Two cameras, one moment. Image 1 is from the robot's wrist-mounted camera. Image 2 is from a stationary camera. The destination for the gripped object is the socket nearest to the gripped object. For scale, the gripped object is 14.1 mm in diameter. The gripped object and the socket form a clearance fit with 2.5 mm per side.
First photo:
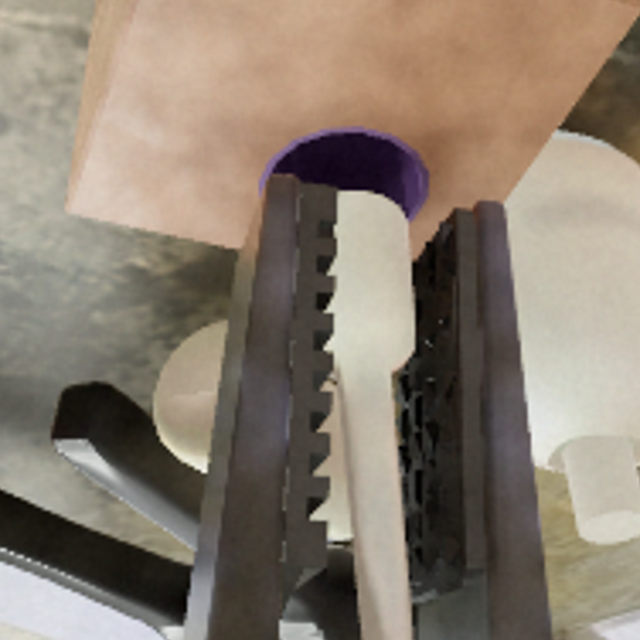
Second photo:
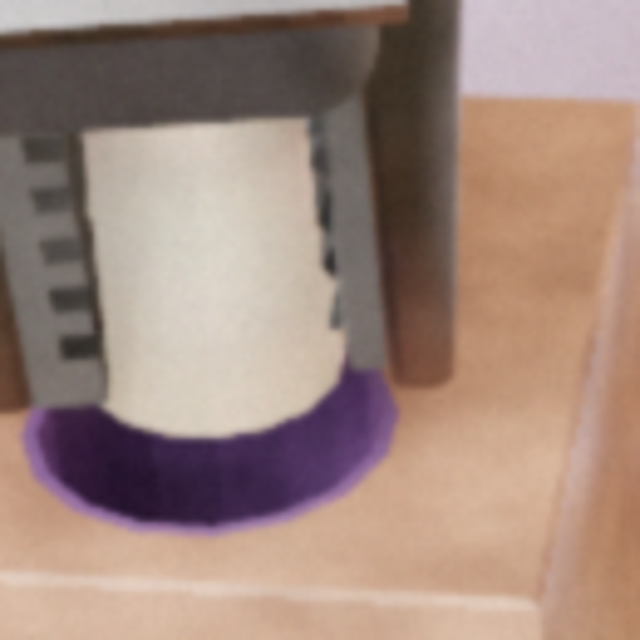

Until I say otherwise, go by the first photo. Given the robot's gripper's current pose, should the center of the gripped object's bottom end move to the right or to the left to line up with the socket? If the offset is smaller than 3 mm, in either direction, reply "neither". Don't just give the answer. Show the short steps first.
Leading end at (349, 232), socket at (344, 190)
Gap along the axis ≈ 5.2 mm
Pushed straight in, it lands at (346, 201)
Its miss has a component of 1.0 px to the right
Scale that way ≈ 8.09 px/mm
Offset = 1.0 / 8.09 = 0.1 mm
So: neither
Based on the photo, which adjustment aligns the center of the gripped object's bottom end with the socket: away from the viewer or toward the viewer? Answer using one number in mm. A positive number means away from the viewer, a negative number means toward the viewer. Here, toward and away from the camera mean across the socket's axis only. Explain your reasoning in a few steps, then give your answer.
The first photo: leading end at (349, 232), socket at (344, 190)
The second photo: leading end at (214, 365), socket at (209, 424)
Let g be the gap along the axis, d the offset away from the first photo's camera, and s the offset to the right in the first photo
s ≈ 0.1 mm
In the first photo it looks 5.1 mm out along the axis: 0.72 g + 0.7 d = 5.1
In the second photo it looks 3.2 mm out along the axis: 0.82 g - 0.56 d + 0.13 s = 3.2
Solving: g = 5.2 mm, d = 1.9 mm
So: -1.9
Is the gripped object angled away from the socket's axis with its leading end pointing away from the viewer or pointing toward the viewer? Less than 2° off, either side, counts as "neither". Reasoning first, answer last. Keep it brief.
Leading end at (349, 232)
30 mm back along its center line: (368, 446)
If it were straight, that would be at (368, 448)
The difference has a component of 1.8 px toward the viewer
At about 5.12 px/mm, that's 1.8 / 5.12 = 0.4 mm
Its back end leans asin(0.4 / 30) = 1° that way, so its leading end points away from the viewer
So: neither
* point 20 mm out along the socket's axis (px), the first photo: (356, 319)
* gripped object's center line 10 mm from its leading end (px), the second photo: (200, 210)
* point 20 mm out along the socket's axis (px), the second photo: (183, 119)
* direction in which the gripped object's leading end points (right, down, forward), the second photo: [0.08, 0.82, 0.57]
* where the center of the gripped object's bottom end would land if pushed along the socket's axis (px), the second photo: (221, 442)
